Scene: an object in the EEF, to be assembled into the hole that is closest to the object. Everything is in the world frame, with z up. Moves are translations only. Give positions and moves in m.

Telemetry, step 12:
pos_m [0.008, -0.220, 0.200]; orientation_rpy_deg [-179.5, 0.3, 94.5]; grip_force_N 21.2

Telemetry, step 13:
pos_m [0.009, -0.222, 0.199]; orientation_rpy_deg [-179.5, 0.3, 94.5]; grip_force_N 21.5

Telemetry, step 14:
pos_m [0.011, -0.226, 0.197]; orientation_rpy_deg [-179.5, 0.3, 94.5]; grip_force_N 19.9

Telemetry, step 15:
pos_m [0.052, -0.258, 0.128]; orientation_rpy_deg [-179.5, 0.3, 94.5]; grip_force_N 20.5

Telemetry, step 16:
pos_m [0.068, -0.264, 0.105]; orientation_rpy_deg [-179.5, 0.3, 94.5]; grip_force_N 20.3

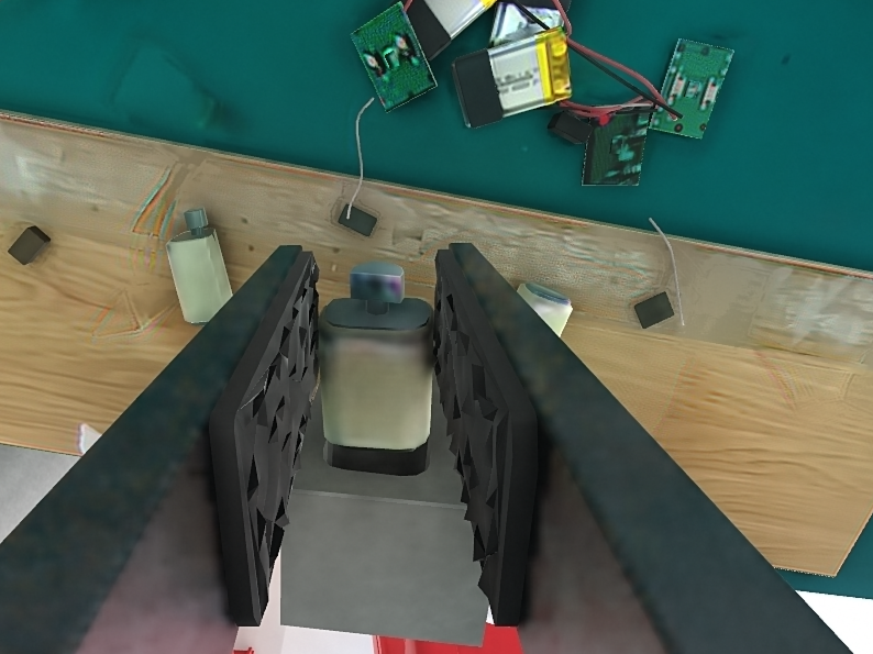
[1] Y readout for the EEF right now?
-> -0.264 m

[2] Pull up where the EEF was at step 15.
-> [0.052, -0.258, 0.128]
